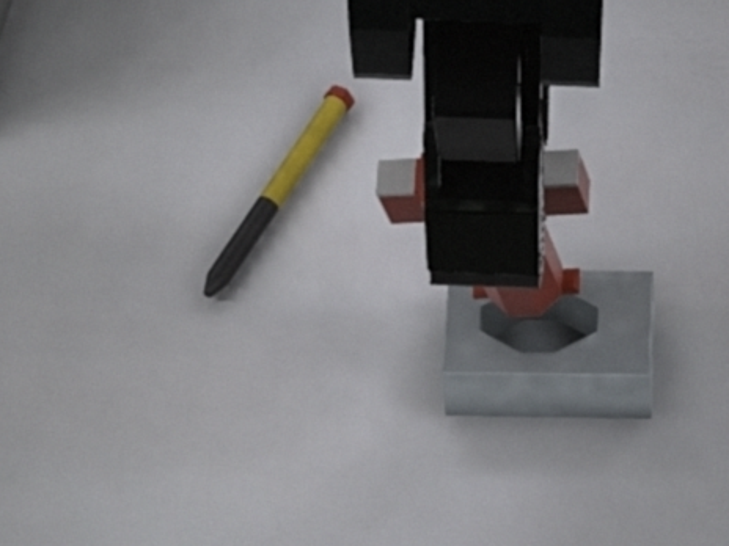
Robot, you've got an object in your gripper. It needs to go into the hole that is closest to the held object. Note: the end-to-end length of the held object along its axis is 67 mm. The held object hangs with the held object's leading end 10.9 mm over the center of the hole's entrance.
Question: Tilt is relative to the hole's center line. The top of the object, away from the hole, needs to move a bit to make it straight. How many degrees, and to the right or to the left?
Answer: 10° to the right
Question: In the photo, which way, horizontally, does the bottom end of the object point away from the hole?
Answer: Right
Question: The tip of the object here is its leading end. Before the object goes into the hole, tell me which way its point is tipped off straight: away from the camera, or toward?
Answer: Away
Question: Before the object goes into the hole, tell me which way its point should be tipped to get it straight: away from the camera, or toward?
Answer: Toward
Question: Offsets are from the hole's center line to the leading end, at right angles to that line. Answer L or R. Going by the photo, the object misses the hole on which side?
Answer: L
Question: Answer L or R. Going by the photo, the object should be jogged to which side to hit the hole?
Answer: R
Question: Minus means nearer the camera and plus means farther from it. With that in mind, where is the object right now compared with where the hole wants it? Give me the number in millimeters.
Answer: +3 mm
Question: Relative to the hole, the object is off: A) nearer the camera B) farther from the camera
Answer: B
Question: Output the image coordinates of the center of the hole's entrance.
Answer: (538, 319)
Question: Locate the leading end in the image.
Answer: (528, 287)
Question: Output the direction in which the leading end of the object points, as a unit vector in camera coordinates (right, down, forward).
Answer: [0.24, 0.42, 0.87]
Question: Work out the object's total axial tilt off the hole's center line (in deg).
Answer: 15
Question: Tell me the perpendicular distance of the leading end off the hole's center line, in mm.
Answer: 4
